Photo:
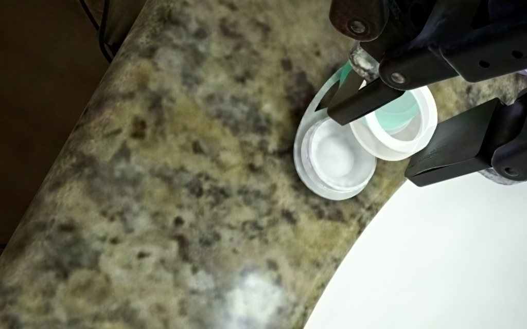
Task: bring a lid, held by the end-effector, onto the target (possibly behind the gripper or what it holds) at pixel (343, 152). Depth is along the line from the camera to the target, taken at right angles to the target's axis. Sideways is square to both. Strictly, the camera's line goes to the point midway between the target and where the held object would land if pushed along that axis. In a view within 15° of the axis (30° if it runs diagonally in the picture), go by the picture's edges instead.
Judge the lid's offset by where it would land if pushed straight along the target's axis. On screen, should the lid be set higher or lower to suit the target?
lower
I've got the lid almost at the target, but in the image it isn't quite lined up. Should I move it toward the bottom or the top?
bottom
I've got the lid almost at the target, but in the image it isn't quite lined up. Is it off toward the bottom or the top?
top
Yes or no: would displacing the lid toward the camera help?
Yes
